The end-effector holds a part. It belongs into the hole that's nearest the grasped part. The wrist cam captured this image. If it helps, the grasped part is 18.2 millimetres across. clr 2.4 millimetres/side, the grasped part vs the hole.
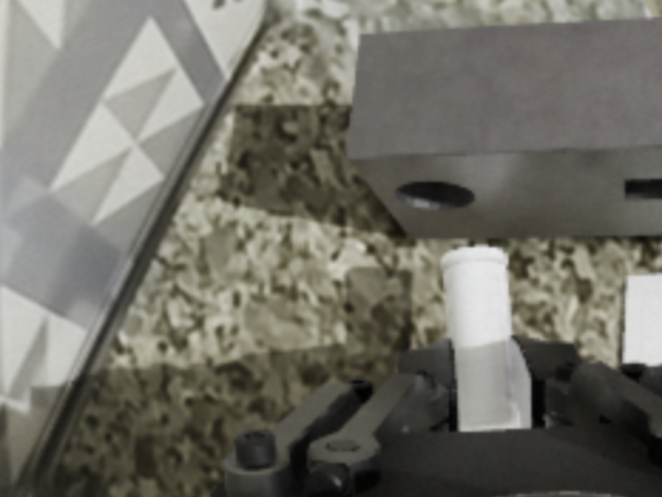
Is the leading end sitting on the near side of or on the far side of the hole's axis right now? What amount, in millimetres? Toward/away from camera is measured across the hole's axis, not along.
Can't tell exactly from this view: somewhere between 1 mm to the far side and 11 mm to the far side. I'd look again from closer, or from another side.
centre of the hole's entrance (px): (434, 195)
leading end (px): (473, 255)
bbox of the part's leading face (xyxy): [441, 245, 506, 265]
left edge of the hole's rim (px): (394, 193)
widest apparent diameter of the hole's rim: 81 px
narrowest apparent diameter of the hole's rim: 27 px
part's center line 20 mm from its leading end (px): (479, 325)
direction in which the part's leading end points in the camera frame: [-0.06, -0.89, 0.45]
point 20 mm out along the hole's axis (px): (430, 263)
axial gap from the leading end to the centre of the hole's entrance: 16 mm
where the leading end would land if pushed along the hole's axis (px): (476, 200)
